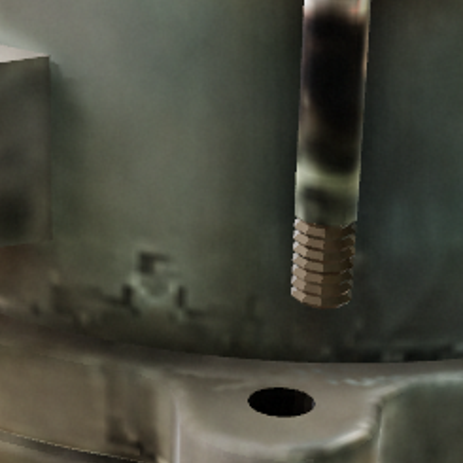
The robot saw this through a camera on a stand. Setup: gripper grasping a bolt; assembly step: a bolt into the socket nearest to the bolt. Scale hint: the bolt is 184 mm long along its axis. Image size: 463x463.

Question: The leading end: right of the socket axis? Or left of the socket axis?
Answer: right

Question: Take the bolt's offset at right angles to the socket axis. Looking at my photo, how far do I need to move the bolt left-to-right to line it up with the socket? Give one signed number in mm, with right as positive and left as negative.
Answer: -3.0 mm

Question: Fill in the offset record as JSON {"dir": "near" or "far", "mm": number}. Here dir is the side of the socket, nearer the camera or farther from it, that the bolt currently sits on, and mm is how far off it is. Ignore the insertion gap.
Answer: {"dir": "near", "mm": 1.2}

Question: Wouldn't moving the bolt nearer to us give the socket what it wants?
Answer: No

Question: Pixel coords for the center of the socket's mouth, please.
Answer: (281, 402)

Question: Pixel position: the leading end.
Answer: (321, 299)

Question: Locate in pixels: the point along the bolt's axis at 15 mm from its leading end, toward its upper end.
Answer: (330, 128)

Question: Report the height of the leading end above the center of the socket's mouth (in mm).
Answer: 10.8 mm

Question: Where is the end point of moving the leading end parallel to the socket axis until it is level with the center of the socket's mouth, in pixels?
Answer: (315, 410)

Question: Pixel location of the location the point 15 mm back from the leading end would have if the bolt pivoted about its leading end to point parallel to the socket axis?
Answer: (330, 129)
